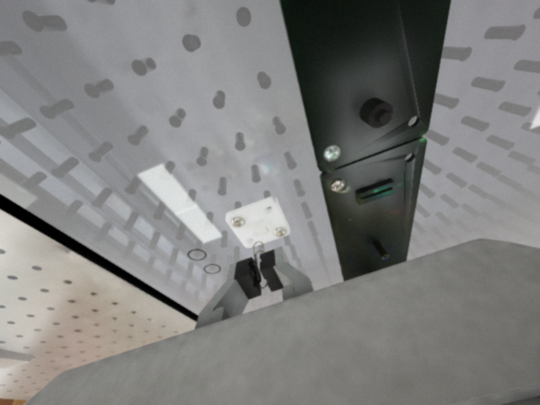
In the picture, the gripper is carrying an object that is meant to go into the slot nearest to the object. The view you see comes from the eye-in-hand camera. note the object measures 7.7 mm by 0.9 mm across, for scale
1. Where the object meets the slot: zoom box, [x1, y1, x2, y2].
[210, 200, 310, 300]
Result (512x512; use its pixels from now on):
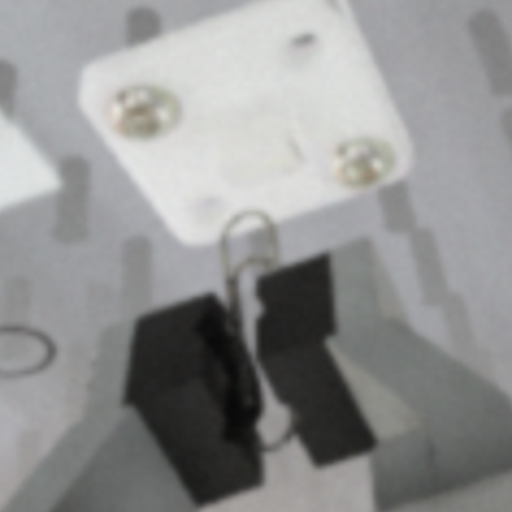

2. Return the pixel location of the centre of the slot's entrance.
(261, 167)

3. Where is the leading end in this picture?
(243, 212)

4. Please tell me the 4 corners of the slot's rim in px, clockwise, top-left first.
(227, 173), (290, 151), (296, 161), (233, 182)

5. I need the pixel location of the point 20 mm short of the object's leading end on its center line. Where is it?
(261, 338)

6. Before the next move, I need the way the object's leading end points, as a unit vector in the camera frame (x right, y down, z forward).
[-0.16, -0.65, 0.75]

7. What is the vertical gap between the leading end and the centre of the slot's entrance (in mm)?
7.5

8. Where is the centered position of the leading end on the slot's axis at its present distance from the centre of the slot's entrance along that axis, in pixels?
(267, 207)

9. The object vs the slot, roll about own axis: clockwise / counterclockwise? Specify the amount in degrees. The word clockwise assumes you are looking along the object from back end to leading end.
Can't tell exactly from this view: somewhere between 18° clockwise and 11° counterclockwise. A closer look or another angle would help.

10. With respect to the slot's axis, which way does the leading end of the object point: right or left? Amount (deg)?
1° left

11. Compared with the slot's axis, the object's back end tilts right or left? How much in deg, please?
1° right

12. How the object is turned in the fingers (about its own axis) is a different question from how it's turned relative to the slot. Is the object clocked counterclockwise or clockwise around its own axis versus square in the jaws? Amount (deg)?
Hard to tell from this view: somewhere between 16° clockwise and 12° counterclockwise. A closer look or another angle would help.
